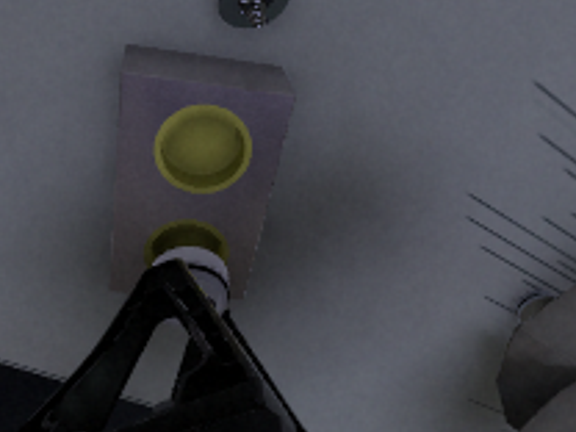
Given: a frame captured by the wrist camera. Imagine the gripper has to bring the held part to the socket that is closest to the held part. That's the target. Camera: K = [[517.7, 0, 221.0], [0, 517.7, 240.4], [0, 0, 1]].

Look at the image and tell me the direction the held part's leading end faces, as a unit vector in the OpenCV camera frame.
[-0.06, -0.61, 0.79]

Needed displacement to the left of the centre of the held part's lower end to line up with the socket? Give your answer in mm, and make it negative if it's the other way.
0.3

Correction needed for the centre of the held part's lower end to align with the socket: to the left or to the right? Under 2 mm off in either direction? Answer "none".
none

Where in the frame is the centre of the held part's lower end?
[188, 276]

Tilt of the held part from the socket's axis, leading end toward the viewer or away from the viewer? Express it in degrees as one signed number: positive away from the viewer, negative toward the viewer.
-0.8

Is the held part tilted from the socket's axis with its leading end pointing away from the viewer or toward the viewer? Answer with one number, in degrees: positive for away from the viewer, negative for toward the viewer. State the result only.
-0.8

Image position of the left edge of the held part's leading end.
[149, 278]

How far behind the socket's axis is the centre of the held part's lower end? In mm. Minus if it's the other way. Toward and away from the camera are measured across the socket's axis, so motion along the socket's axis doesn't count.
-6.3

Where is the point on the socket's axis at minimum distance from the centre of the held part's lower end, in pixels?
[188, 290]

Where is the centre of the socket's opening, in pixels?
[186, 254]
